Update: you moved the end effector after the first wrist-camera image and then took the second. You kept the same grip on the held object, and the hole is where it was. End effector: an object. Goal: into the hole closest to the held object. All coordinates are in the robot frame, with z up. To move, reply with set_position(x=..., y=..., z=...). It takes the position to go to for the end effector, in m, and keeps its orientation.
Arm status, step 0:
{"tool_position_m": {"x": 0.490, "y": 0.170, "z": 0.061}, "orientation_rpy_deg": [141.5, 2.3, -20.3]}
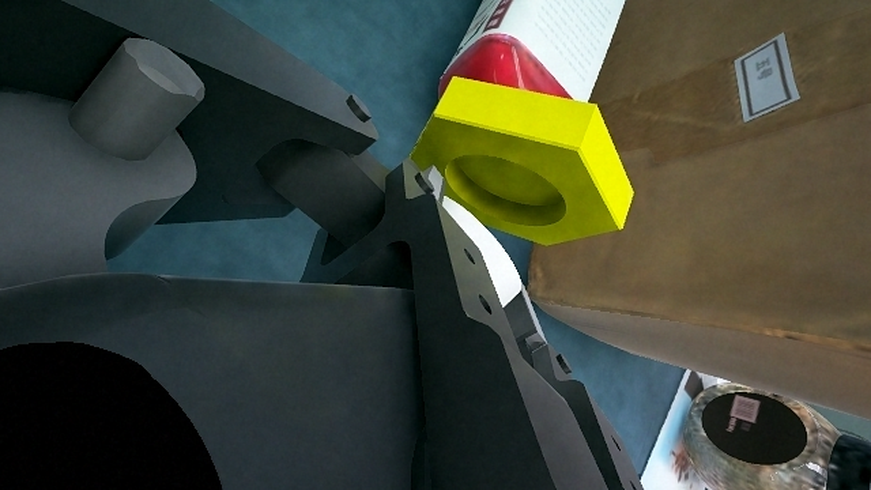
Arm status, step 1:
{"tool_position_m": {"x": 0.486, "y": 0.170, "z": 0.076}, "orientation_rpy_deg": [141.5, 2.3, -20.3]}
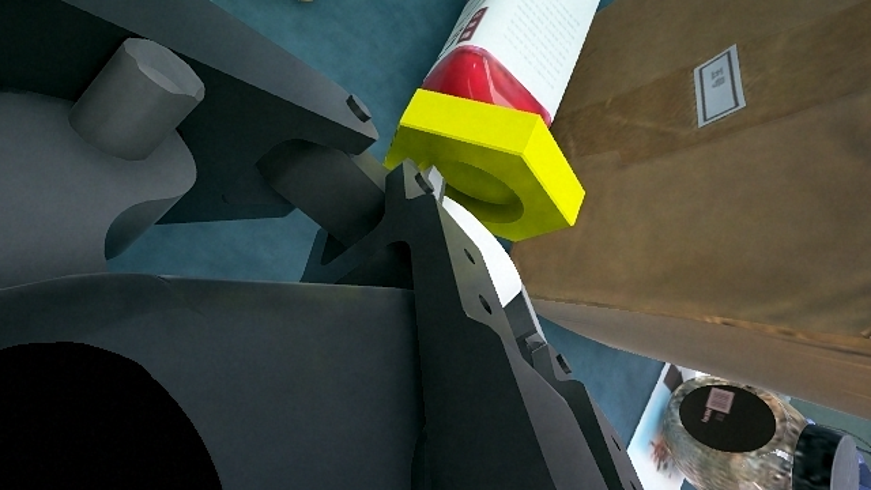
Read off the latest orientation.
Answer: [141.5, 2.3, -20.3]
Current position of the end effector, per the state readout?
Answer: {"x": 0.486, "y": 0.170, "z": 0.076}
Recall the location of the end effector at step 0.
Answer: {"x": 0.490, "y": 0.170, "z": 0.061}
